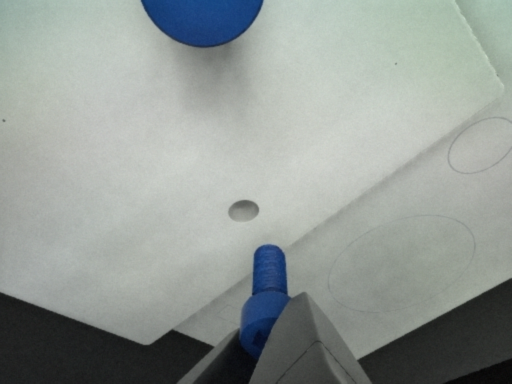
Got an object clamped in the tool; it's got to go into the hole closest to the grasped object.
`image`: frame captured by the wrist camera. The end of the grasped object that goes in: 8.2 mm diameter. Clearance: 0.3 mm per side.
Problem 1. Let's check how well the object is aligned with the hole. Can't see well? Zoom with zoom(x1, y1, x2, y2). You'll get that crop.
zoom(150, 150, 380, 380)
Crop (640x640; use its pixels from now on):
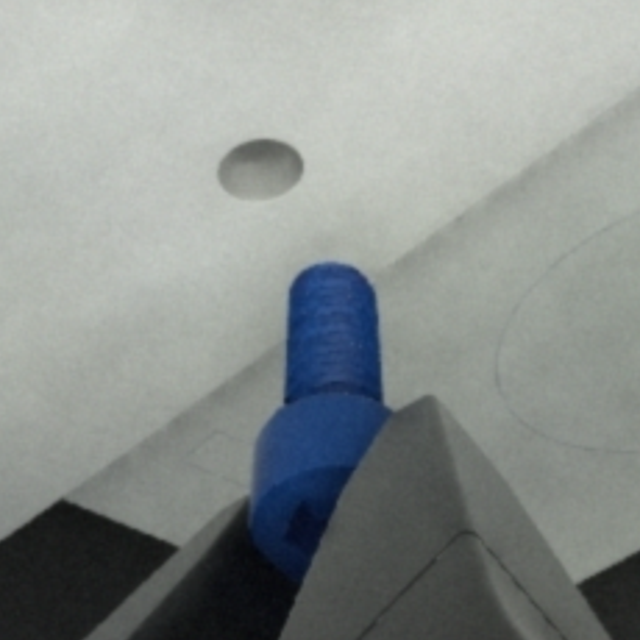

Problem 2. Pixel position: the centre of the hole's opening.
(260, 172)

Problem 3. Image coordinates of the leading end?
(332, 297)

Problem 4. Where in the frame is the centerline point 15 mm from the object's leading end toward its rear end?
(336, 407)

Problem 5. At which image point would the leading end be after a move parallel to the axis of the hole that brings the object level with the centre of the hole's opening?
(303, 152)

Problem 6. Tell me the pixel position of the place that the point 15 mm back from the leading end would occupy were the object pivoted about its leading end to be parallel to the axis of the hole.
(359, 433)

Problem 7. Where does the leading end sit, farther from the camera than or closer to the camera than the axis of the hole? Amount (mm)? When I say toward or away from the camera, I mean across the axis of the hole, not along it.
2 mm closer

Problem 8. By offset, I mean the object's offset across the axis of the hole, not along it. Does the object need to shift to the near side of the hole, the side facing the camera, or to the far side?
far

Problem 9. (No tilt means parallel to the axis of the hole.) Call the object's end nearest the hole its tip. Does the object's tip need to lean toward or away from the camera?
It needs to lean toward the camera.

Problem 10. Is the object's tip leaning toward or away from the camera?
It's leaning away from the camera.

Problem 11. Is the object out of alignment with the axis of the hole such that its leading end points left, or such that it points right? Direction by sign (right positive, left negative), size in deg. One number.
6

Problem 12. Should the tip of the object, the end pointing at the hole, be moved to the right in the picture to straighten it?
No

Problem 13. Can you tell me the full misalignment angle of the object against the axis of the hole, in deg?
15
